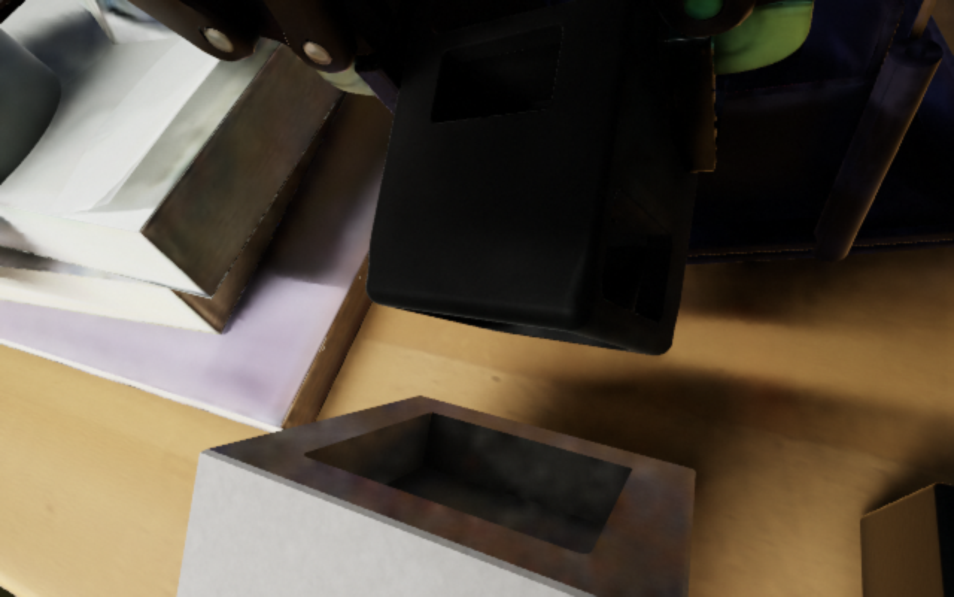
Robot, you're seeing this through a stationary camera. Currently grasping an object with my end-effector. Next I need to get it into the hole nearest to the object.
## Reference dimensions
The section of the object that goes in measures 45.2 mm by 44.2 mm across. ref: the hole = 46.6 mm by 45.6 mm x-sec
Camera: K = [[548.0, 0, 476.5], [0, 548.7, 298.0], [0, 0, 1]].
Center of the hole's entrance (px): [486, 462]
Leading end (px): [521, 331]
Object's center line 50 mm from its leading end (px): [563, 83]
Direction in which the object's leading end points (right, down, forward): [-0.17, 0.98, -0.09]
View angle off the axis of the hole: 72°
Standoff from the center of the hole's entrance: 24 mm
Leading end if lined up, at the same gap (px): [509, 331]
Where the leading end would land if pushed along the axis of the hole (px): [499, 453]
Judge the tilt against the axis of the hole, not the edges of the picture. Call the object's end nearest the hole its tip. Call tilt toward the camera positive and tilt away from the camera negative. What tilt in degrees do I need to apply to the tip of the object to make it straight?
-6°
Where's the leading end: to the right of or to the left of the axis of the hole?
Right
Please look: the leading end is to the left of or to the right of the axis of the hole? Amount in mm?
Right, 2 mm
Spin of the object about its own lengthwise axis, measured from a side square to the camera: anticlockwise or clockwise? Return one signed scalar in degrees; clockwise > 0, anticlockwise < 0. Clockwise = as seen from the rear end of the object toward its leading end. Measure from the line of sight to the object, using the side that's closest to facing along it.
31
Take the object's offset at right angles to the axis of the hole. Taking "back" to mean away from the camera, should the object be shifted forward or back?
forward
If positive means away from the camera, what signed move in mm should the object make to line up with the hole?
-7 mm
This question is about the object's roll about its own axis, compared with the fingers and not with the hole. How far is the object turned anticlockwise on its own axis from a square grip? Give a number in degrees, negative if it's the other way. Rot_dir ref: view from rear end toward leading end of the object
-8
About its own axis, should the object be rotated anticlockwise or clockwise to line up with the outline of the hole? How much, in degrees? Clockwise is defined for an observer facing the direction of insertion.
Anticlockwise, 13°
